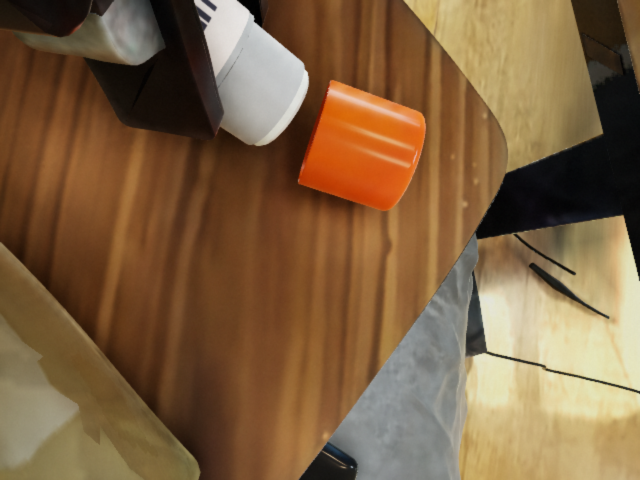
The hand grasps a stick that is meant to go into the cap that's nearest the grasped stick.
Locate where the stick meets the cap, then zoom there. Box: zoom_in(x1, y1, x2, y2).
zoom_in(210, 10, 410, 210)
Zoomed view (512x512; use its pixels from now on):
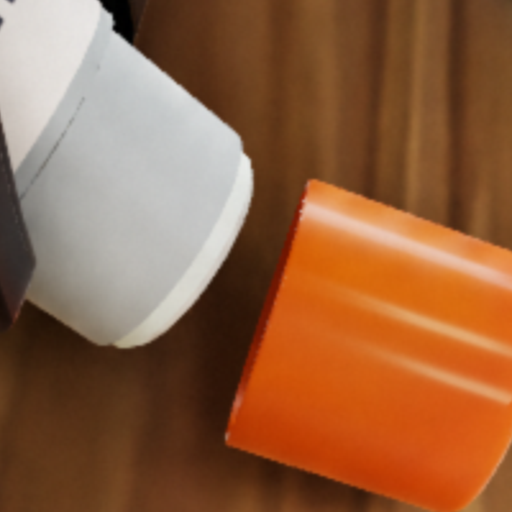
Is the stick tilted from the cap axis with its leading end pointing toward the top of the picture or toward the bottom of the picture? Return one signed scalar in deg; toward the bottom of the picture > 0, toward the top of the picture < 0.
16.2
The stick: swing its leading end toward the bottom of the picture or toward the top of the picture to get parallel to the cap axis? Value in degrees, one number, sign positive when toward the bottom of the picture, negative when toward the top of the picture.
-16.2
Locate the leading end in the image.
(186, 257)
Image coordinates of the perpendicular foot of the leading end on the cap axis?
(177, 285)
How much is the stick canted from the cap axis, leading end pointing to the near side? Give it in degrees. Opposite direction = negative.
-21.1
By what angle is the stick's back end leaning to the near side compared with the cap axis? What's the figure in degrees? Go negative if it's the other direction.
21.1
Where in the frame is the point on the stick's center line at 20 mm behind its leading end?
(13, 129)
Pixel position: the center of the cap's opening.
(265, 315)
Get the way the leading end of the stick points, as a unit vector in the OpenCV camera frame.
[0.75, 0.43, 0.51]
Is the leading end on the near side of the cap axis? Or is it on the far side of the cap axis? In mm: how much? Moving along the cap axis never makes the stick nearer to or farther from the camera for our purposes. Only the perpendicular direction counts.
Can't tell exactly from this view: somewhere between 3.0 mm to the near side and 25.0 mm to the far side. I'd look again from closer, or from another side.
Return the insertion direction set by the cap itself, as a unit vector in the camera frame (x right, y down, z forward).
[0.95, 0.29, 0.12]
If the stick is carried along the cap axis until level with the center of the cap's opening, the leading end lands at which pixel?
(273, 287)
